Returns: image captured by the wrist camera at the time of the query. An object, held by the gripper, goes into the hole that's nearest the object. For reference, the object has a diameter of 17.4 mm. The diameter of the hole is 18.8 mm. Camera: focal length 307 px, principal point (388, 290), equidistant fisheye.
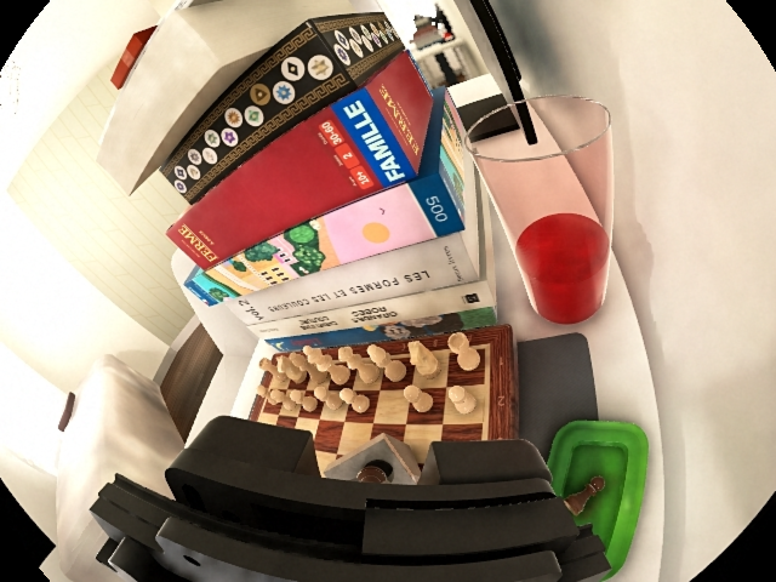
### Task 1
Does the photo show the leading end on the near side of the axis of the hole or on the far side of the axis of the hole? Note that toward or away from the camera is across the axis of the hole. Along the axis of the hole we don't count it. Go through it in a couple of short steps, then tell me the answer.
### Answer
Leading end at (371, 479), hole at (378, 474)
Gap along the axis ≈ 2.2 mm
Pushed straight in, it lands at (371, 478)
Its miss has a component of 4.5 px to the far side
Scale that way ≈ 1.51 px/mm
Offset = 4.5 / 1.51 = 3.0 mm
Answer: Far side
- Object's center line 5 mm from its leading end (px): (371, 481)
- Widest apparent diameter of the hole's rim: 32 px
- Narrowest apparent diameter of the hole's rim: 28 px
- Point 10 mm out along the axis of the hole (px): (378, 479)
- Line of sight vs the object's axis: 19°
